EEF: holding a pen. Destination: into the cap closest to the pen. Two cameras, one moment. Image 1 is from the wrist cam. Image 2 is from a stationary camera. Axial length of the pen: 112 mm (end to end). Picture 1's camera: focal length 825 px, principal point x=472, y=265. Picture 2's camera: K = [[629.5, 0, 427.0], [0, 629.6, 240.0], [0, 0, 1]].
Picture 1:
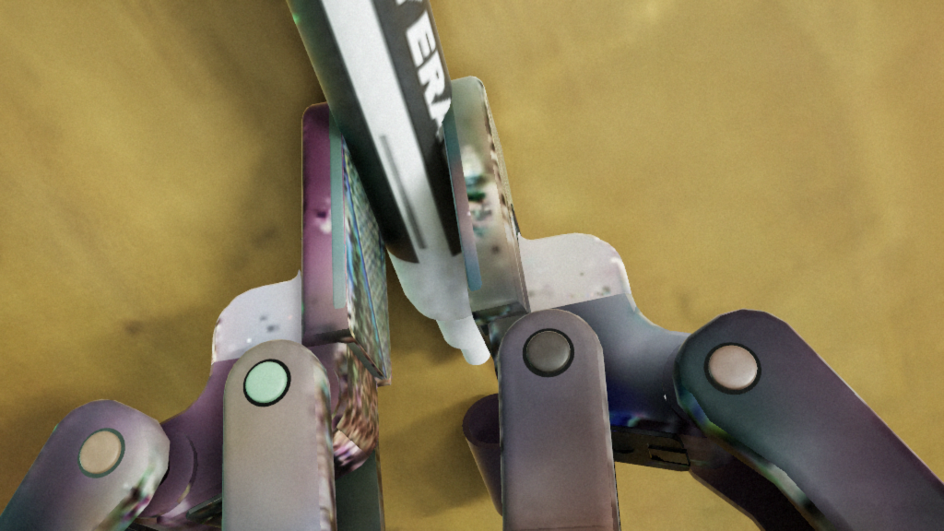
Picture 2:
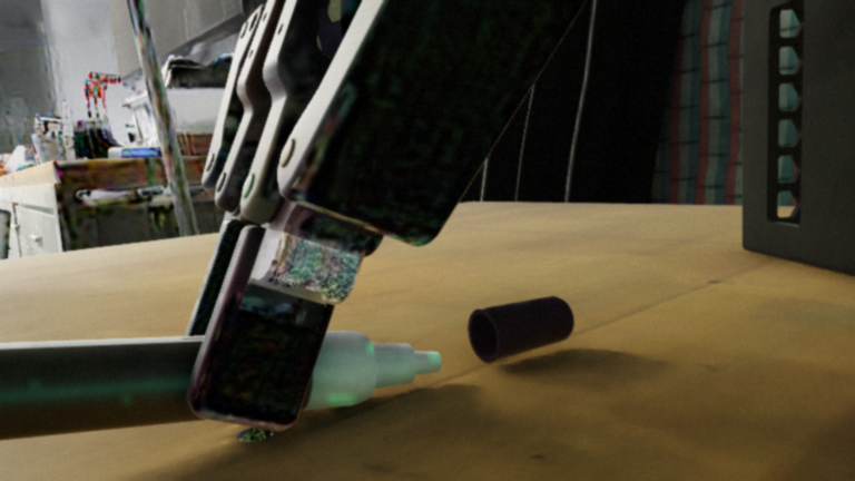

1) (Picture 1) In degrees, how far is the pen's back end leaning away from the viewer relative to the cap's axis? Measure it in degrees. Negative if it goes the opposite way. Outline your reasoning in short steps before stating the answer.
If it were straight, the pen would be seen about 47° from end-on
It's seen about 38° from end-on
Its back end leans 47 - 38 = 9° toward the viewer, so its leading end points away from the viewer
So: -9
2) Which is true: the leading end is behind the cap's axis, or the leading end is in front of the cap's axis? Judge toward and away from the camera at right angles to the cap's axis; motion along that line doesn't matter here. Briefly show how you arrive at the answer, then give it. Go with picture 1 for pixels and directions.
Picture 1: leading end at x=477, y=354, cap at x=497, y=419
Picture 2: leading end at x=436, y=361, cap at x=483, y=335
Let g be the gap along the axis, d the offset away from picture 1's camera, and s the offset to the right in picture 1
s ≈ 0.3 mm
In picture 1 it looks 12.9 mm out along the axis: 0.68 g + 0.74 d = 12.9
In picture 2 it looks 3.6 mm across the axis (down is positive): 0.99 d - 0.13 s = 3.6
Solving: g = 15.0 mm, d = 3.7 mm
So: Behind
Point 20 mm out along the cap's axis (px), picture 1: x=474, y=349
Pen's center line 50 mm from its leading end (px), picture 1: x=411, y=156
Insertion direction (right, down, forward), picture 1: [0.23, 0.77, 0.60]
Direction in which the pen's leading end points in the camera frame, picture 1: [0.20, 0.67, 0.72]
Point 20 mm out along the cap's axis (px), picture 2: x=418, y=351
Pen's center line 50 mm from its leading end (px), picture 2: x=234, y=375
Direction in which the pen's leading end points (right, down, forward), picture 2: [0.87, 0.04, 0.49]
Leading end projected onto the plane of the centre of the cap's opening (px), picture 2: x=485, y=349
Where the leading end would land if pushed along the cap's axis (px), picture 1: x=494, y=406
